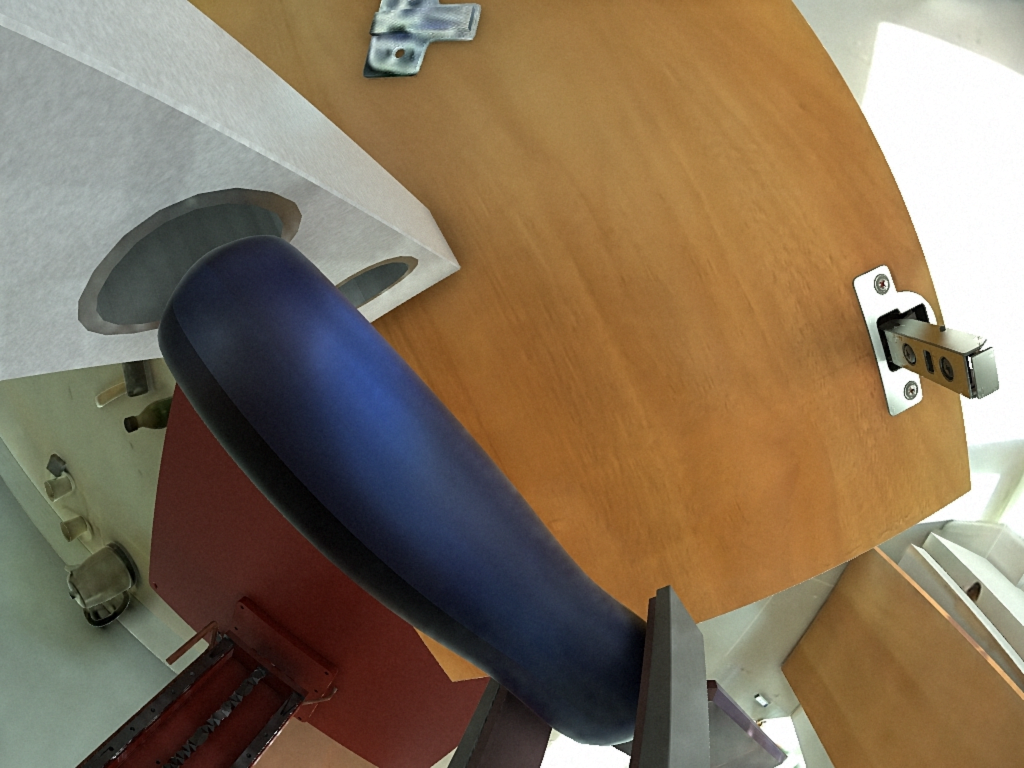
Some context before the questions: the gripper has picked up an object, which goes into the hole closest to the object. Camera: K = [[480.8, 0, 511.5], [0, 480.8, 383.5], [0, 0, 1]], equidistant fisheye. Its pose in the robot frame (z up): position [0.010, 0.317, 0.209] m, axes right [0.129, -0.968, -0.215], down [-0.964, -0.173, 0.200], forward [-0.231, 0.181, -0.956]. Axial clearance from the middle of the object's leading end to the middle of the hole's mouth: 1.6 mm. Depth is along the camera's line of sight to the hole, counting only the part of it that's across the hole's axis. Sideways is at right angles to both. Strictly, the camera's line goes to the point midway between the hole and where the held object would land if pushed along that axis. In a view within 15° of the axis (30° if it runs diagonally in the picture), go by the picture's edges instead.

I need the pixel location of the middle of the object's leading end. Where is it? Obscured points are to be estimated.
[203, 270]
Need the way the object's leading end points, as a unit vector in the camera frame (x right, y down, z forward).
[-0.61, -0.74, -0.28]
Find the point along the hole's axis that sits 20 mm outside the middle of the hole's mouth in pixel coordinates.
[236, 377]
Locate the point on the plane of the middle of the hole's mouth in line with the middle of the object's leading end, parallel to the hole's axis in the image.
[200, 262]
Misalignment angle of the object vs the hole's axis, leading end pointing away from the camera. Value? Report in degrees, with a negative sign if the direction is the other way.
-6
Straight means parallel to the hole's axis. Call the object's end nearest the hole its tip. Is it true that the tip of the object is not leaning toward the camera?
No
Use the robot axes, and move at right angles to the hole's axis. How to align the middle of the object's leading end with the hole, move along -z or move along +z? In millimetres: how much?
+z, 0.7 mm
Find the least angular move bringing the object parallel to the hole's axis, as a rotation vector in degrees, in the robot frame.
[-9, 11, -7]
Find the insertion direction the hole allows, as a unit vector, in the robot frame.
[0.80, 0.60, 0.00]
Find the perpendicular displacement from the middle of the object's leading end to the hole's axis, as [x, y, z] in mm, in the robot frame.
[-1.3, 1.7, 0.7]
